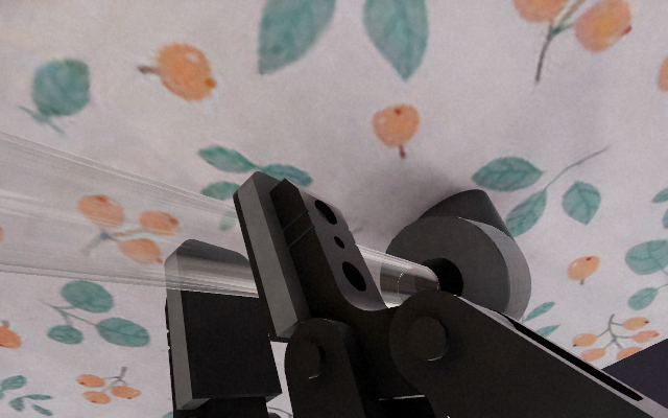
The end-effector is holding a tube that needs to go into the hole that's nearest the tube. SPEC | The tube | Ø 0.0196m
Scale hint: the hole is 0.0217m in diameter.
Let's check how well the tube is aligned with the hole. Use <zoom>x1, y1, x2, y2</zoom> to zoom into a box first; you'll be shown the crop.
<zoom>340, 220, 490, 370</zoom>
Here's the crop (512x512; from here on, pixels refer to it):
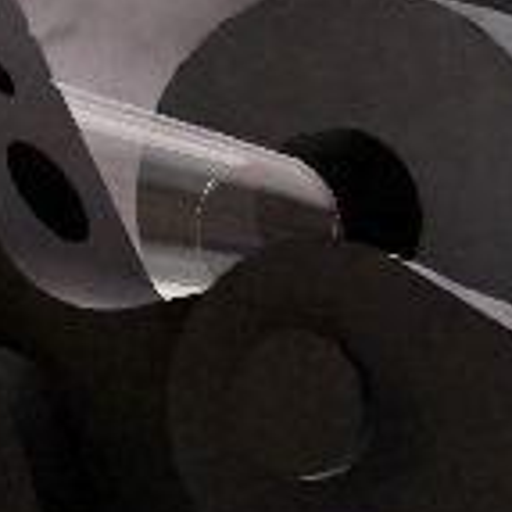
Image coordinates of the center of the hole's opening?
(335,213)
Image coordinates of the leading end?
(265,233)
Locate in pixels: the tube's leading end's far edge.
(192,241)
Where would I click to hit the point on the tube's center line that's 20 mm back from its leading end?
(188,217)
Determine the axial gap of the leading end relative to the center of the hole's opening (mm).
8.5
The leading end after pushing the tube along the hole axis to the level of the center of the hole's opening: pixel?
(295,230)
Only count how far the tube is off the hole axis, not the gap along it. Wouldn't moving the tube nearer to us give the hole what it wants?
Yes
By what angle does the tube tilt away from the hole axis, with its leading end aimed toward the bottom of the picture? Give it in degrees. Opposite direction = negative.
8
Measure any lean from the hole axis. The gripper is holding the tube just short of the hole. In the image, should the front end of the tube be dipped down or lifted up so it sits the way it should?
up
